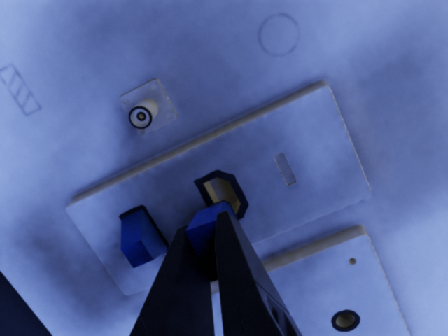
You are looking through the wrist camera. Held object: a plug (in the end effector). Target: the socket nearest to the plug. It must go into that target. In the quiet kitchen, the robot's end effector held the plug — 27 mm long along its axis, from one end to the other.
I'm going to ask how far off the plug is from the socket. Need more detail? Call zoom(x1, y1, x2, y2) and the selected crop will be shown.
zoom(160, 150, 280, 270)
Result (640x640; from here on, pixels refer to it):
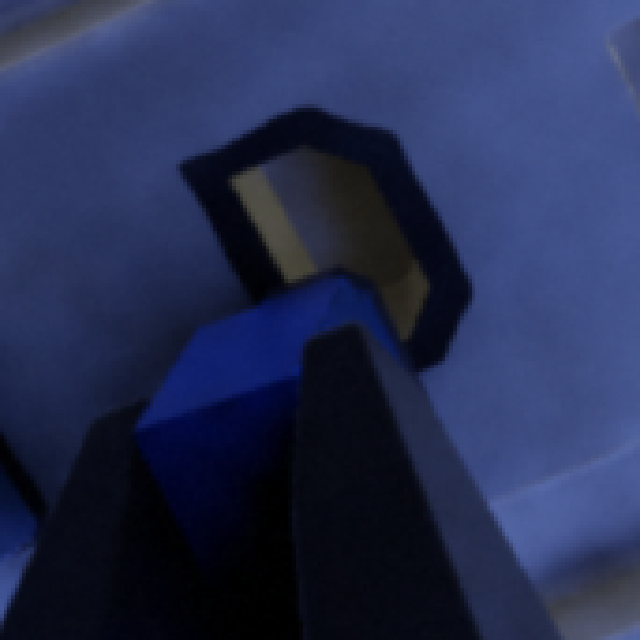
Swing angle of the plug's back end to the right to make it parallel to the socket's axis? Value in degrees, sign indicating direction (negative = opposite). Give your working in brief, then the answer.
Leading end at [361, 369]
20 mm back along its center line: [303, 494]
If it were straight, that would be at [359, 511]
The difference has a component of 56.3 px to the left
At about 14.94 px/mm, that's 56.3 / 14.94 = 3.8 mm
Its back end leans asin(3.8 / 20) = 11° that way, so its leading end points to the right
Final answer: 11
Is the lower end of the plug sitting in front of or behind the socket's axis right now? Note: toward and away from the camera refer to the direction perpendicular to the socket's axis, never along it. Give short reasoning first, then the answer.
Leading end at [361, 369], socket at [338, 257]
Gap along the axis ≈ 4.4 mm
Pushed straight in, it lands at [361, 342]
Its miss has a component of 84.3 px away from the viewer
Scale that way ≈ 11.67 px/mm
Offset = 84.3 / 11.67 = 7.2 mm
Final answer: Behind
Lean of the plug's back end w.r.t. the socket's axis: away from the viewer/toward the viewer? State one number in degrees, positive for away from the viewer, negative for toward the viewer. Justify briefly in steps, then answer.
Leading end at [361, 369]
20 mm back along its center line: [303, 494]
If it were straight, that would be at [359, 511]
The difference has a component of 12.3 px toward the viewer
At about 12.86 px/mm, that's 12.3 / 12.86 = 1.0 mm
Its back end leans asin(1.0 / 20) = 3° that way, so its leading end points away from the viewer
Final answer: -3
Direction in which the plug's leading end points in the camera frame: [0.20, -0.31, 0.93]
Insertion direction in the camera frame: [0.01, -0.36, 0.93]
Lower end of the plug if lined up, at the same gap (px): [337, 283]
